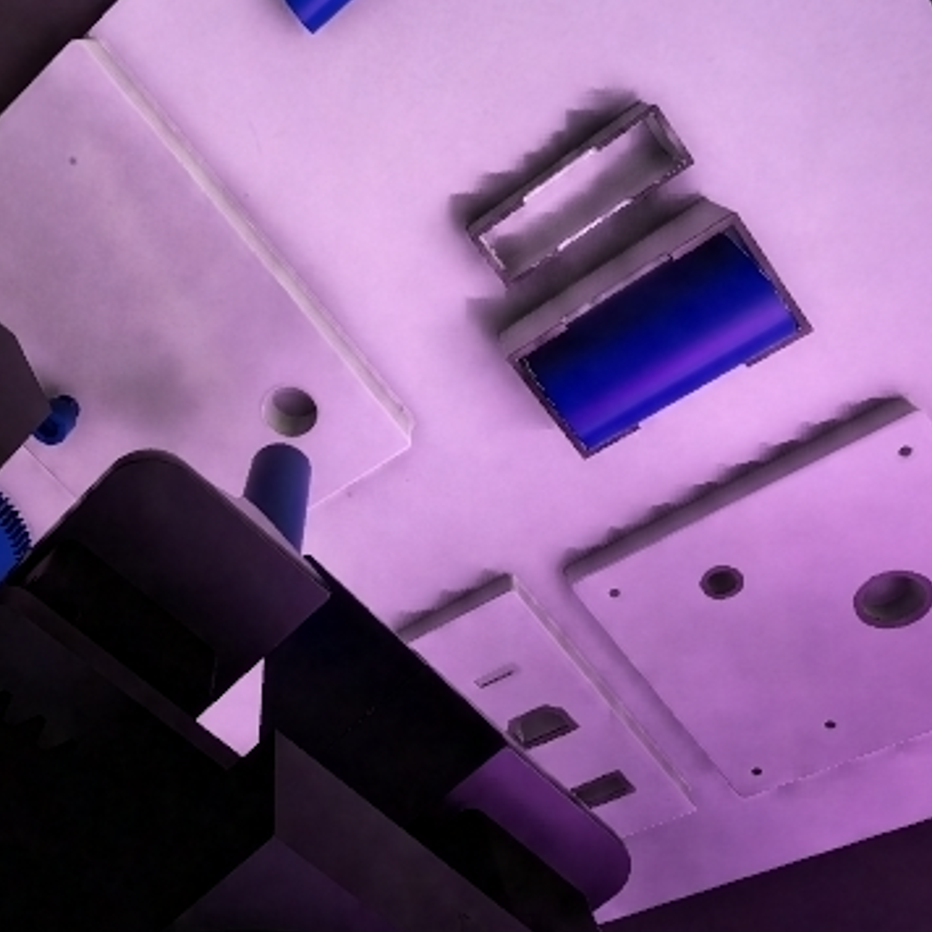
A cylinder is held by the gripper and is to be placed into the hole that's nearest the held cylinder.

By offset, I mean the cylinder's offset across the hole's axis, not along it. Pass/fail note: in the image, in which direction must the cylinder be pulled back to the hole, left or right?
Left

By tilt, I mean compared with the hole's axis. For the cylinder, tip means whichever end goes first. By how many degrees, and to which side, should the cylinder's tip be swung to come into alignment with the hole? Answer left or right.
3 degrees, right

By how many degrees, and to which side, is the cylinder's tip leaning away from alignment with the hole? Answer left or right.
3 degrees, left

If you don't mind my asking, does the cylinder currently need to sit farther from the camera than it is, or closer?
farther
